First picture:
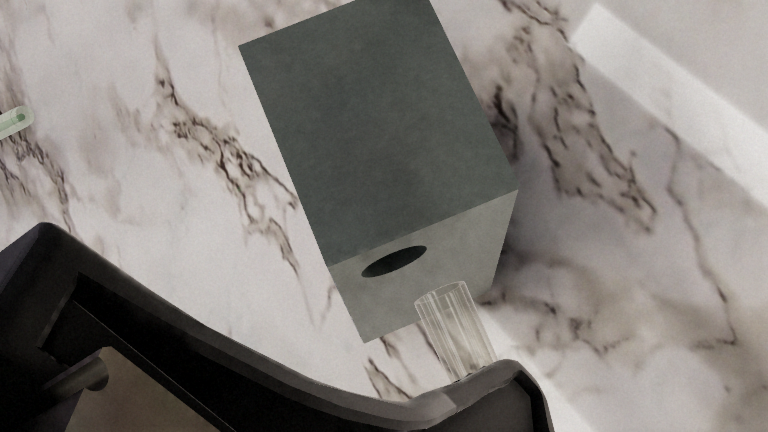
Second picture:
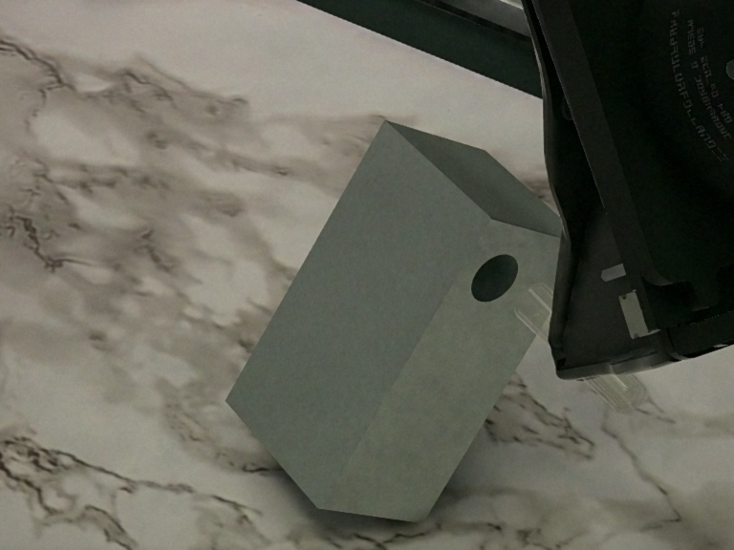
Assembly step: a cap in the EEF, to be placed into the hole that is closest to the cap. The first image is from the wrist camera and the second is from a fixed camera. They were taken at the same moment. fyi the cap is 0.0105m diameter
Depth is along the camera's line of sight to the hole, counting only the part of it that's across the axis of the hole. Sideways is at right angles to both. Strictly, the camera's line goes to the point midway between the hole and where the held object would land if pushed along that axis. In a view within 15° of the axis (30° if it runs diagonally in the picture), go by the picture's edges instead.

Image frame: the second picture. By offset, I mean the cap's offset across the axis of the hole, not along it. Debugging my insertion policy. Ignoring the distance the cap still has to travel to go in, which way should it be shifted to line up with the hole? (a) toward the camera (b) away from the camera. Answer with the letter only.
a
